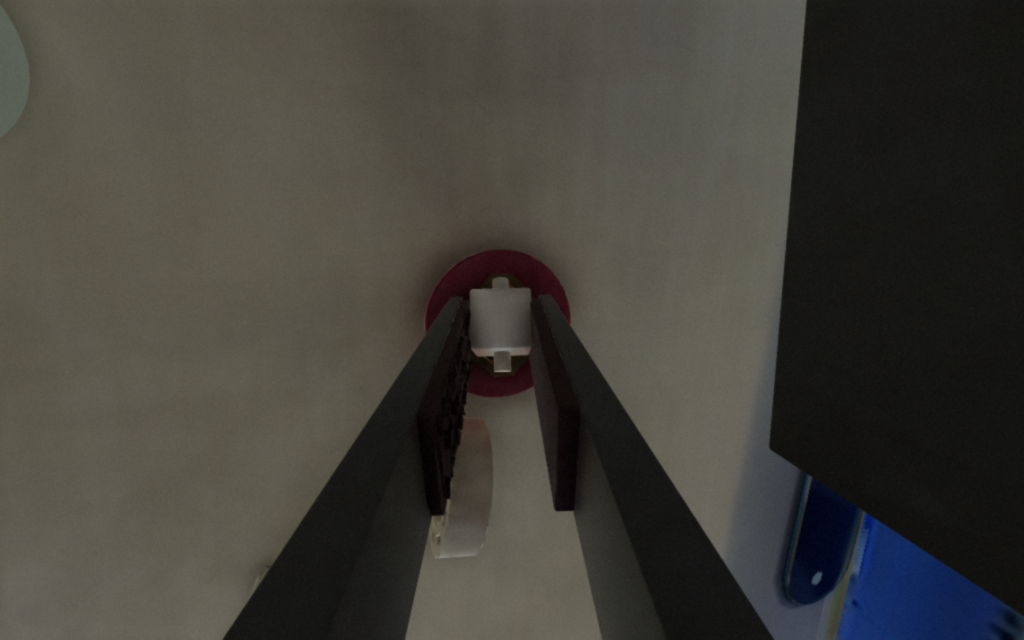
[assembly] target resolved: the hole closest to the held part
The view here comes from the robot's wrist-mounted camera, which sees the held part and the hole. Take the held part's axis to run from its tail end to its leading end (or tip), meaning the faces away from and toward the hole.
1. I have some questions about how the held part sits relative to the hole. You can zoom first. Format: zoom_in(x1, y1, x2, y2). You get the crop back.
zoom_in(400, 270, 550, 420)
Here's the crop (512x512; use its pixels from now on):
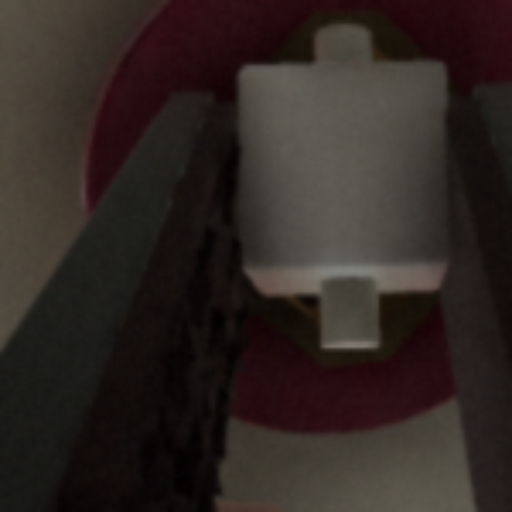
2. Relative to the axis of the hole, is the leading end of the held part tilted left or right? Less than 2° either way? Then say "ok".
right
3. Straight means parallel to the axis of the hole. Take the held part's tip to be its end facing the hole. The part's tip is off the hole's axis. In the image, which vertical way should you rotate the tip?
Up
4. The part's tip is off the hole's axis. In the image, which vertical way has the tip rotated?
Down
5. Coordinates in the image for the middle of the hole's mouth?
[351, 192]
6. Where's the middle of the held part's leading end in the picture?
[348, 205]
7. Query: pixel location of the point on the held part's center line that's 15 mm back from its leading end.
[344, 166]
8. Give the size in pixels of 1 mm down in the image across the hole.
9.7
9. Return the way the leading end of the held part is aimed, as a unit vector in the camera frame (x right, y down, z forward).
[-0.01, 0.24, 0.97]
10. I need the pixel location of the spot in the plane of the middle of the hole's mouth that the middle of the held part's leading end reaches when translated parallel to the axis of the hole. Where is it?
[330, 192]
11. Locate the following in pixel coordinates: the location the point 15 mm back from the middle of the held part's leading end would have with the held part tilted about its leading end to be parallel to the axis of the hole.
[395, 239]
